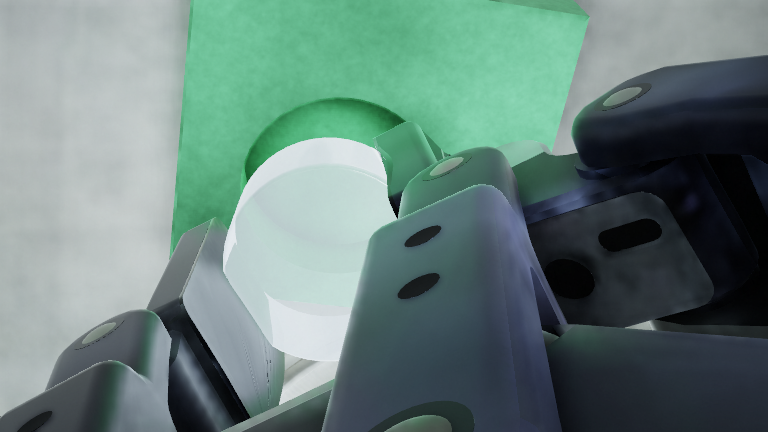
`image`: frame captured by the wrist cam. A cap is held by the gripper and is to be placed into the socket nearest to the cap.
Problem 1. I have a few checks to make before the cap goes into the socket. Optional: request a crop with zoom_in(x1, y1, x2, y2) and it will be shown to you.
zoom_in(140, 20, 540, 420)
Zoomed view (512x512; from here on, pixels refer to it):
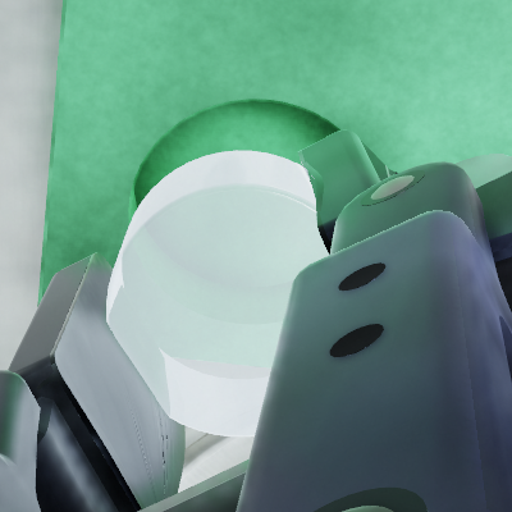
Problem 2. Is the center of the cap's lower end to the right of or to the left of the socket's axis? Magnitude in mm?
1.9 mm left
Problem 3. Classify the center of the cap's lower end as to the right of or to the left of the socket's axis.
left
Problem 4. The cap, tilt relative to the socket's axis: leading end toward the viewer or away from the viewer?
away
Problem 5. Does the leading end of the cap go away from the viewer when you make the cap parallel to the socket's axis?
no
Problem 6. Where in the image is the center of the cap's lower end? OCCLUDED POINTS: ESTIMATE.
[242, 268]
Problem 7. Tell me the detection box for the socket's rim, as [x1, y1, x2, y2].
[128, 99, 378, 324]
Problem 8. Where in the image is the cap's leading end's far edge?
[248, 379]
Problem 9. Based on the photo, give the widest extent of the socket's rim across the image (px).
250
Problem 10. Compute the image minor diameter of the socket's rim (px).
224
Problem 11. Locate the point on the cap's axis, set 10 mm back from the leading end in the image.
[242, 293]
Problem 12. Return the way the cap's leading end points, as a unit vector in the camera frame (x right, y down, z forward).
[-0.06, -0.28, 0.96]
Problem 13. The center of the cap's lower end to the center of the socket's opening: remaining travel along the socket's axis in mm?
14.6 mm
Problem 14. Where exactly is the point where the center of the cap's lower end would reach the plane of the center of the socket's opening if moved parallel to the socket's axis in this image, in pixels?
[240, 216]
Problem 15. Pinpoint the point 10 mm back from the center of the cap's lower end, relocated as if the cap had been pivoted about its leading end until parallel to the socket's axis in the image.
[244, 309]
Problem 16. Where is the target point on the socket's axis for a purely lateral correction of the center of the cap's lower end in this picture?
[258, 269]
